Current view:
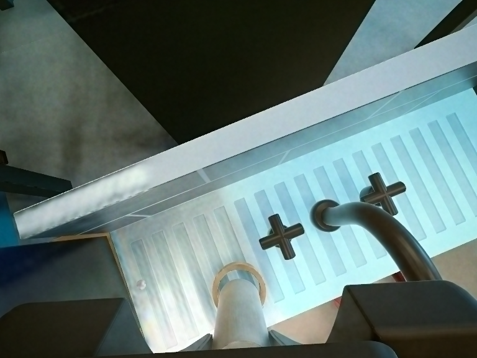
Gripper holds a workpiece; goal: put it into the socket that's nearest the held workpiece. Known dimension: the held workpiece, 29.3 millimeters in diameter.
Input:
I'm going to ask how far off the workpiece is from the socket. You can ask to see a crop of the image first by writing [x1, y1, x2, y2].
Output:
[180, 228, 310, 358]
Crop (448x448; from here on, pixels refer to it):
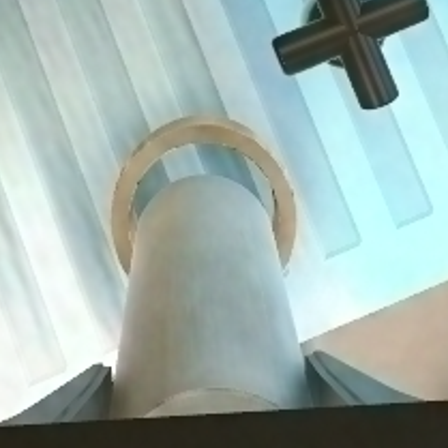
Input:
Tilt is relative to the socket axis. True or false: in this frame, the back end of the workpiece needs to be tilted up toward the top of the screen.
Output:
True
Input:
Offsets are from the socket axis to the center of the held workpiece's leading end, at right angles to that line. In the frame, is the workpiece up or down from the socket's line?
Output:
It's down from the line in the frame.
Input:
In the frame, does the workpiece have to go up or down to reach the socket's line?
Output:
It has to go up in the frame.
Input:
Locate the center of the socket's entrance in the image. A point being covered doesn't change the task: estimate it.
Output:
[203, 220]
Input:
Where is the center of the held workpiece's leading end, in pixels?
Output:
[204, 243]
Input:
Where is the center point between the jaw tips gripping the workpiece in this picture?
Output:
[201, 383]
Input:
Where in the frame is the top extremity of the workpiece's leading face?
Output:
[204, 173]
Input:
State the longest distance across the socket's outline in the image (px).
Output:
157 px
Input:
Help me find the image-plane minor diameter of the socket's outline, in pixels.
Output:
149 px
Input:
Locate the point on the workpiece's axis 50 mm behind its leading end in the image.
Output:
[209, 359]
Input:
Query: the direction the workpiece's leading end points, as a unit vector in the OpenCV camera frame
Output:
[-0.01, 0.05, 1.00]
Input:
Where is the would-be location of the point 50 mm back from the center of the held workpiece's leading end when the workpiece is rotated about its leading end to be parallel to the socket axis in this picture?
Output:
[205, 325]
